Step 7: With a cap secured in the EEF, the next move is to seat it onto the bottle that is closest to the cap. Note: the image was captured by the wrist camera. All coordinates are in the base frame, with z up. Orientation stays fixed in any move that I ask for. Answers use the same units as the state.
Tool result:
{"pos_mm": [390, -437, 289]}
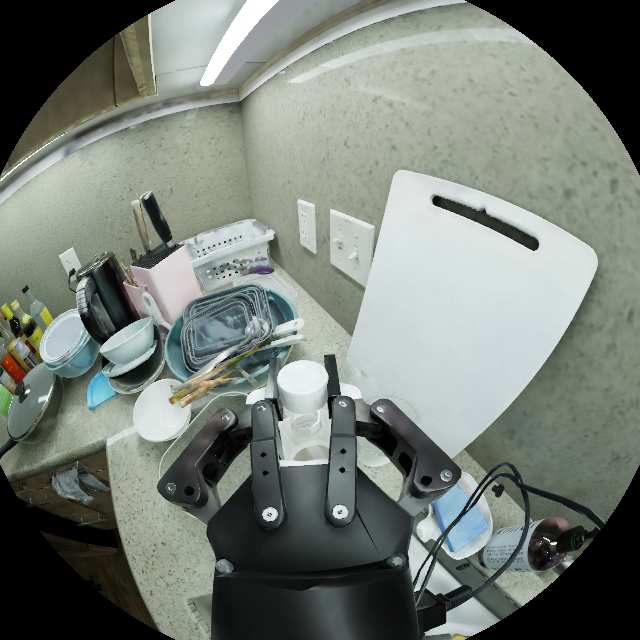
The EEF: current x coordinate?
390 mm

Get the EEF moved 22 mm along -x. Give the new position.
[368, -437, 289]

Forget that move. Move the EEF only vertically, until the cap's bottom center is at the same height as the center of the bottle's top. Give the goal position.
[390, -437, 246]
